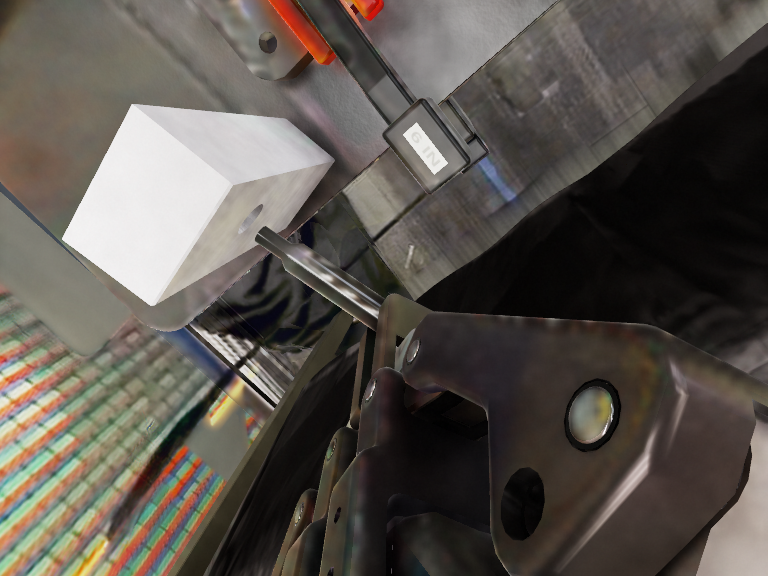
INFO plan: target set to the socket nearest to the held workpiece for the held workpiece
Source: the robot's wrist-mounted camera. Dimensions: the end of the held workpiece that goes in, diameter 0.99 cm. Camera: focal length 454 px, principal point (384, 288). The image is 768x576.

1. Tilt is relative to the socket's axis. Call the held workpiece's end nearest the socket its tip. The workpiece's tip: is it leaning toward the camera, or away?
away
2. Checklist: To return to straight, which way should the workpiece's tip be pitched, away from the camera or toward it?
The tip should be pitched 10° toward the camera.
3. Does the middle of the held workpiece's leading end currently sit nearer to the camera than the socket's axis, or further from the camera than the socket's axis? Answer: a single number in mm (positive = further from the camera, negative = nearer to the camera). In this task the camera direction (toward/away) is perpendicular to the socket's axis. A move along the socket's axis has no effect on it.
3.8
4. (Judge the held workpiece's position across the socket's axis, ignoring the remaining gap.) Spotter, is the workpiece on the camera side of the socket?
No
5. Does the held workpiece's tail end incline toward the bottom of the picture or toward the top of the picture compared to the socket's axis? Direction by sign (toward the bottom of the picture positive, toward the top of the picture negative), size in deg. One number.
-4
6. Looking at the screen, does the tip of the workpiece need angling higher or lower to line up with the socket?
Higher
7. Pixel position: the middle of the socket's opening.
(250, 218)
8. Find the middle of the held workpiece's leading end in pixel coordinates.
(260, 234)
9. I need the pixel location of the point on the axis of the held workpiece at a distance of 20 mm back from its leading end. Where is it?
(312, 269)
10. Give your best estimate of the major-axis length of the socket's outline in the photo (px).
38 px
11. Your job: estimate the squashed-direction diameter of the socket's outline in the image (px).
8 px
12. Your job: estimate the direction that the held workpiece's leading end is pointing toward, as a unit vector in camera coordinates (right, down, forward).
[-0.83, -0.56, 0.06]
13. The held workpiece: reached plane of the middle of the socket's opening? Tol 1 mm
No
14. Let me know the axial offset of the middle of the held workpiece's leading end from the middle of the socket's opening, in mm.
4.5 mm
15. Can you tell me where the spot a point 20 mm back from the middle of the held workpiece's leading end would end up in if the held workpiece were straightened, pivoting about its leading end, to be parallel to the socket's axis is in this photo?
(311, 273)
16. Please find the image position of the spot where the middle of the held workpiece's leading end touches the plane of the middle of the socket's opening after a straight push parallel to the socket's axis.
(249, 224)
